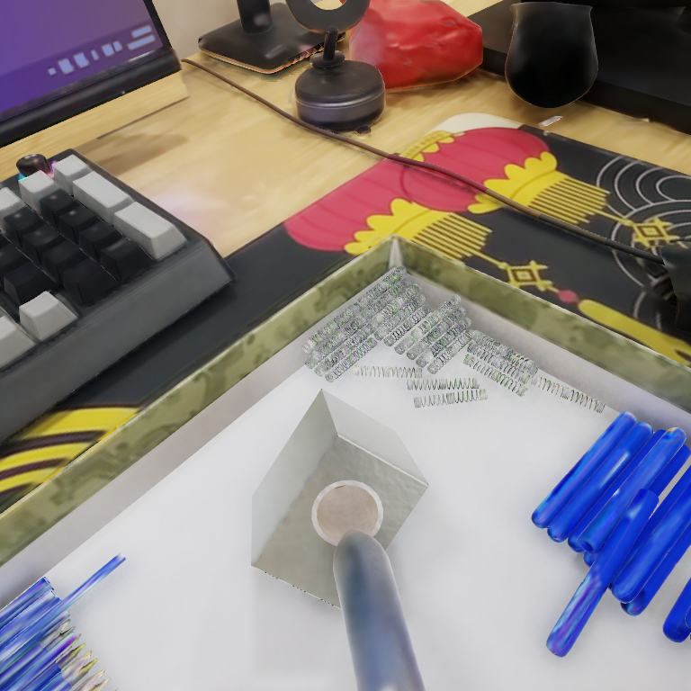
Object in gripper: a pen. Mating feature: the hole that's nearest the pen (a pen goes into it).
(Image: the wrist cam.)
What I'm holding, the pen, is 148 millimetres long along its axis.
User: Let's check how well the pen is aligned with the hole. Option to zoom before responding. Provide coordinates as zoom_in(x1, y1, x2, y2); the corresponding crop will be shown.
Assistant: zoom_in(250, 450, 470, 670)
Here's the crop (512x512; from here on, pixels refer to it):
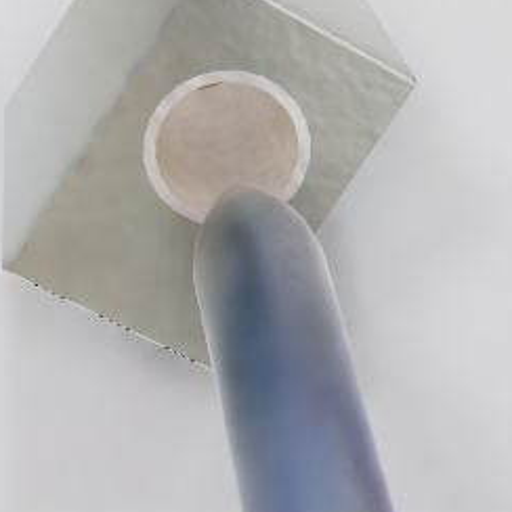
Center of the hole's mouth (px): (227, 149)
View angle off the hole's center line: 29.3°
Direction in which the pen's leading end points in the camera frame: [-0.12, -0.21, 0.97]
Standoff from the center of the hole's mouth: 4 mm
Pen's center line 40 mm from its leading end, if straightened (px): (321, 470)
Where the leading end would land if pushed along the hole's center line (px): (238, 192)
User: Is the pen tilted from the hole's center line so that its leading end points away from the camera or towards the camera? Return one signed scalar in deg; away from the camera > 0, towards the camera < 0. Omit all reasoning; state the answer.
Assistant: 1.1
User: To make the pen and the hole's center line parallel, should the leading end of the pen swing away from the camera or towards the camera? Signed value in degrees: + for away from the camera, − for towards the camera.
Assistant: -1.1
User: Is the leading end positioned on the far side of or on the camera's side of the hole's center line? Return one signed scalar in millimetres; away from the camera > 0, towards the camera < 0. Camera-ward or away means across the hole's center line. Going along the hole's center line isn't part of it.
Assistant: 5
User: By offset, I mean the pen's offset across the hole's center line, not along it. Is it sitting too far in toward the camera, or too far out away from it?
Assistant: Too far out away from it
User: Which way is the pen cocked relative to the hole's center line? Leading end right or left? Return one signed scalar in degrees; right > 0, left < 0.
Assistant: 1.2
